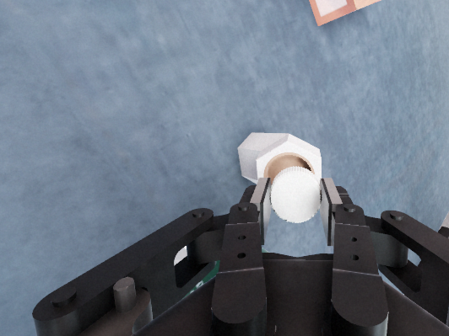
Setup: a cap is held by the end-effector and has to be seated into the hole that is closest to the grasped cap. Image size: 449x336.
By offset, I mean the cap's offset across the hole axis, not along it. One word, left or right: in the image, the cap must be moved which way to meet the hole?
left
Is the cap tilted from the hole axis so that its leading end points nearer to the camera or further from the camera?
Further
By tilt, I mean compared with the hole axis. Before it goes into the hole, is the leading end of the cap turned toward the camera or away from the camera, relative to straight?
away
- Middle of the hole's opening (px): (289, 176)
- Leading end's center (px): (295, 190)
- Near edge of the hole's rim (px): (291, 155)
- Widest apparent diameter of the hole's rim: 46 px
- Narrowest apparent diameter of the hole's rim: 43 px
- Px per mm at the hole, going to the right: 1.4
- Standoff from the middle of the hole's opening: 23.4 mm
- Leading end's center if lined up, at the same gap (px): (287, 191)
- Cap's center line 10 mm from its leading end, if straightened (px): (295, 198)
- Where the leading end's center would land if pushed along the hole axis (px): (296, 176)
